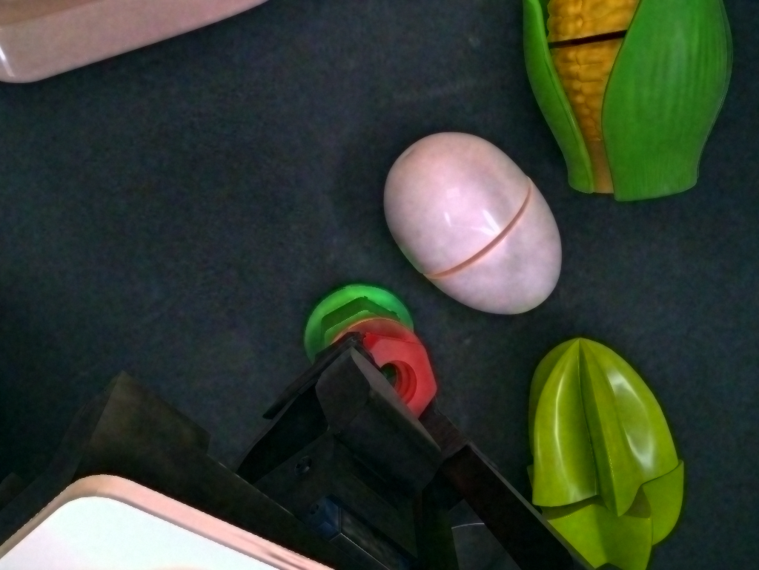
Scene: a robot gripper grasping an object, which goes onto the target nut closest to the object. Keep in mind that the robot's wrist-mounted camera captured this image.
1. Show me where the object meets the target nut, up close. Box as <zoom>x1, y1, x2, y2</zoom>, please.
<zoom>290, 270, 470, 450</zoom>
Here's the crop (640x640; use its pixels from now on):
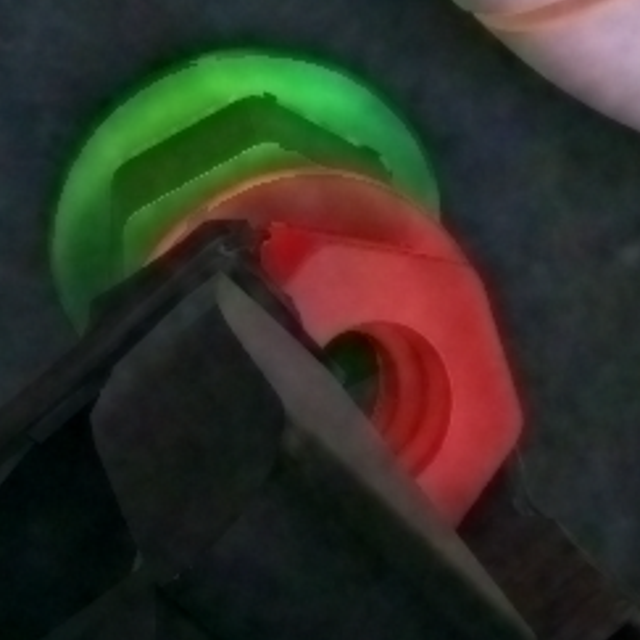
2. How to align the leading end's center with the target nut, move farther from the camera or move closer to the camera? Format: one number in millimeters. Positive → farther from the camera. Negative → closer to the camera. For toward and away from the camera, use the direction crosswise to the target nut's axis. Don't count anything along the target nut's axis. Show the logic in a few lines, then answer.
Leading end at (299, 382), target nut at (263, 294)
Gap along the axis ≈ 10.6 mm
Pushed straight on, it lands at (280, 323)
Its miss has a component of 32.5 px farther from the camera
Scale that way ≈ 10.75 px/mm
Offset = 32.5 / 10.75 = 3.0 mm
Answer: -3.0
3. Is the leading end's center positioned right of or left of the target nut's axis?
right
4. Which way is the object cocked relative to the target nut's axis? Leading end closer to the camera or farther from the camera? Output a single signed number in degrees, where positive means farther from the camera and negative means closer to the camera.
12
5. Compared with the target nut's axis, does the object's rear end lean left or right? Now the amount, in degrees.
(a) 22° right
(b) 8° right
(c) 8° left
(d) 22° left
a
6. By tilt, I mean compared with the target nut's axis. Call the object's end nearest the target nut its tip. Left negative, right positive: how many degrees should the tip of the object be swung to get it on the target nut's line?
22°
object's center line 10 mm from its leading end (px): (356, 402)
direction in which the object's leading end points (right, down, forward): [-0.44, -0.04, 0.90]
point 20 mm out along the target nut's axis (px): (298, 409)
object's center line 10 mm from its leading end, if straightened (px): (317, 444)
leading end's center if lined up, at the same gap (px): (281, 353)
